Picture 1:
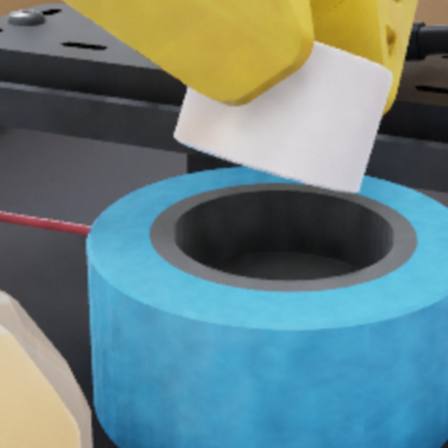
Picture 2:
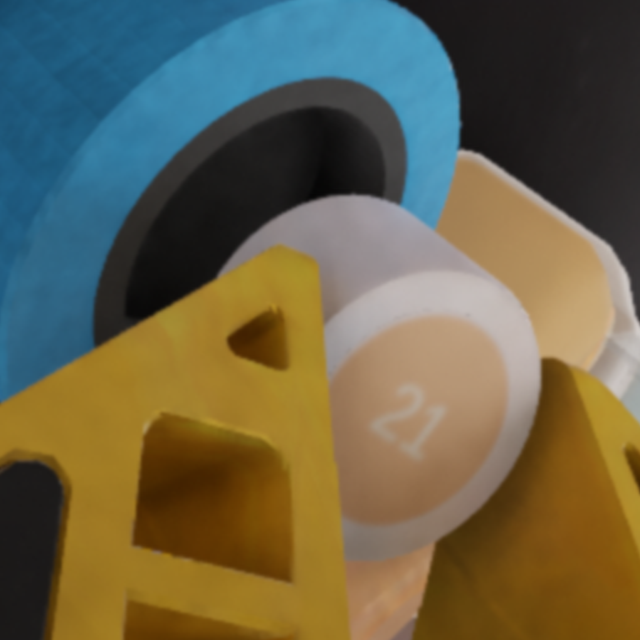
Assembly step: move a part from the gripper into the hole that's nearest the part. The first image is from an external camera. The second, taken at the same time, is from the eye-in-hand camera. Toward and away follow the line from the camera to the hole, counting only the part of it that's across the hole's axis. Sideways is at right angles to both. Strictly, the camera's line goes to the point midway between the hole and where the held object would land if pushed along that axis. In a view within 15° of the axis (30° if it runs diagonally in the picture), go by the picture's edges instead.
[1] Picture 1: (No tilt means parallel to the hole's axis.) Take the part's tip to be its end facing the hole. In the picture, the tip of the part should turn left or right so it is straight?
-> right

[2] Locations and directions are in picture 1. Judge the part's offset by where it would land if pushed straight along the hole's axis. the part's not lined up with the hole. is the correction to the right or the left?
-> to the right

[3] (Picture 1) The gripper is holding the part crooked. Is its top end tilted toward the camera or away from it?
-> away

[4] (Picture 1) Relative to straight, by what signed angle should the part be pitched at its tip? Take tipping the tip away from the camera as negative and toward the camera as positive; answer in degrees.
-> -17°

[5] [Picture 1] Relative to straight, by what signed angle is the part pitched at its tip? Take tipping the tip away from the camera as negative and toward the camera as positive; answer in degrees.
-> +17°
